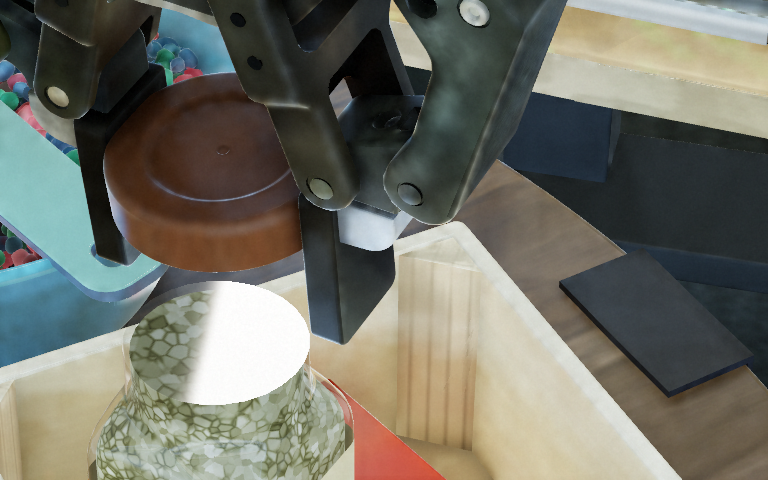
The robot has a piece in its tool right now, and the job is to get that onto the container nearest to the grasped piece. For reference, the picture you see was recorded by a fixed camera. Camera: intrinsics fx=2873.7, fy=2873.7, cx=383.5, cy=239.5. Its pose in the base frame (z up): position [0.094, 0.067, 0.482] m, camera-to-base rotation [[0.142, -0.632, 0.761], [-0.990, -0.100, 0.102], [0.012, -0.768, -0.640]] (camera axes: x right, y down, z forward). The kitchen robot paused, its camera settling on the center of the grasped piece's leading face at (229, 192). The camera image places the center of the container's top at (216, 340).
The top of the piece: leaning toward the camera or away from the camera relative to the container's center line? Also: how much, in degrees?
toward, 3 degrees
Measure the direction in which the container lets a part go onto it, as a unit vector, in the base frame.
[0.00, 0.00, -1.00]
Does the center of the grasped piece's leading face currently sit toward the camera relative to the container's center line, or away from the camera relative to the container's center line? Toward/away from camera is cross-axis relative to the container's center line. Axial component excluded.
away
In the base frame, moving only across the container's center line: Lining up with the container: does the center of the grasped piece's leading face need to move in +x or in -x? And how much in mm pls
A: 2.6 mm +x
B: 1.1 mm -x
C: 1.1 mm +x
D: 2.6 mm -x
D
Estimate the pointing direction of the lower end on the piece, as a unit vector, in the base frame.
[0.07, -0.08, -0.99]
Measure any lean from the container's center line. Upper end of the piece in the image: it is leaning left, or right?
left
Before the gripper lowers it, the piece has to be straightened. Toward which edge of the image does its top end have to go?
Right
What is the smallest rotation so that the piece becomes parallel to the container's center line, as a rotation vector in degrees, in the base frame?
[5, 4, 0]
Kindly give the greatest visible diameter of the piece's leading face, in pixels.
239 px
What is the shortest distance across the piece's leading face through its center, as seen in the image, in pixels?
157 px
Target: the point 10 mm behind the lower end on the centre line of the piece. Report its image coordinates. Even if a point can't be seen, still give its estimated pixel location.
(223, 152)
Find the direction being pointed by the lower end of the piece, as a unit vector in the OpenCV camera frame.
[0.08, 0.73, 0.68]
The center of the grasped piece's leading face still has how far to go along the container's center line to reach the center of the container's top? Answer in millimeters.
35.7 mm
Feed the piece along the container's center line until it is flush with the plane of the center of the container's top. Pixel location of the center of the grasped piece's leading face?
(233, 333)
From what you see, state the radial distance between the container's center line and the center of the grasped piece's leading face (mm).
4.0 mm
